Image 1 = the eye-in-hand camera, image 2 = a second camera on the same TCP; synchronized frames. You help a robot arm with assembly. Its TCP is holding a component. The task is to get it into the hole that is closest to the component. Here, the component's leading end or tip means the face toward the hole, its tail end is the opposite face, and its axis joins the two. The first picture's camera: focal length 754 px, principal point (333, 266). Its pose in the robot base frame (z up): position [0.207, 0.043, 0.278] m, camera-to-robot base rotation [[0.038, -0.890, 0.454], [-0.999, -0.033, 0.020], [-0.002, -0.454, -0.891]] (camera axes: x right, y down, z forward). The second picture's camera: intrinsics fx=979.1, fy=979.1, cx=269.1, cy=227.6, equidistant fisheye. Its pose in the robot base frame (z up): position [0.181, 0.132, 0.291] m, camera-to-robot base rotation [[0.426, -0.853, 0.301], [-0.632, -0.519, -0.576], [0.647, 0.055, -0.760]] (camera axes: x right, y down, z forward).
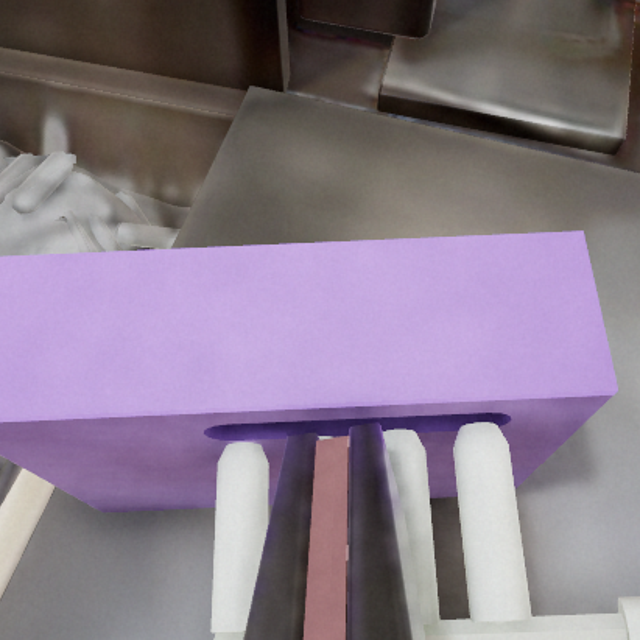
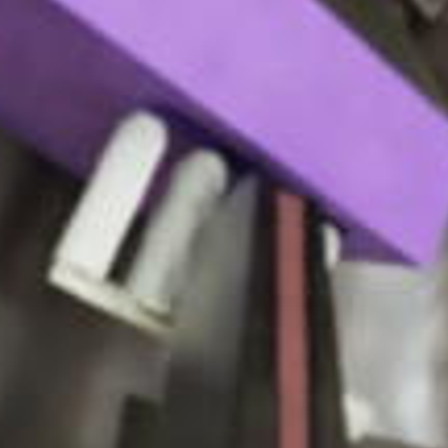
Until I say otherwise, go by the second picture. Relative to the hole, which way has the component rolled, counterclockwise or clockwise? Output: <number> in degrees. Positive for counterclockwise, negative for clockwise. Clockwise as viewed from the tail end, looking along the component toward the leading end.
11

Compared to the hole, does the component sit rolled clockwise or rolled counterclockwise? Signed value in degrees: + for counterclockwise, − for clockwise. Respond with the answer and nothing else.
11

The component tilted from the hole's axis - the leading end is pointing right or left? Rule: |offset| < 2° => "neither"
neither

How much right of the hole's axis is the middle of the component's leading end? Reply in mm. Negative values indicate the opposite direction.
-2

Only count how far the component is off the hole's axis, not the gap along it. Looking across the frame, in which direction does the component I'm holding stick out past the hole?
To the left.

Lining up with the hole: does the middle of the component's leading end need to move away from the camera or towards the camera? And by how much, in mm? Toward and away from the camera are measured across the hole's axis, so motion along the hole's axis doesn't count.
3 mm towards

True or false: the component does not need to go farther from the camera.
True
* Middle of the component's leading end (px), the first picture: (357, 437)
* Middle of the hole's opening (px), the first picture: (357, 427)
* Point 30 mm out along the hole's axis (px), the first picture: (369, 636)
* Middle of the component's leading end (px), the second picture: (238, 176)
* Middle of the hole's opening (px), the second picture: (252, 173)
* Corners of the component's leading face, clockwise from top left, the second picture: (122, 113), (138, 107), (347, 235), (325, 237)
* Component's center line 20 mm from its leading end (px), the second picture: (193, 278)
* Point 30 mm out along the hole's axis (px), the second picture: (184, 330)
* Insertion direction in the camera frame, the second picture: [0.38, -0.89, 0.25]
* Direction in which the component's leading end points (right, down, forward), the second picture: [0.38, -0.89, 0.26]
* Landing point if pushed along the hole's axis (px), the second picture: (240, 173)
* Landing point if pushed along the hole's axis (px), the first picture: (357, 433)
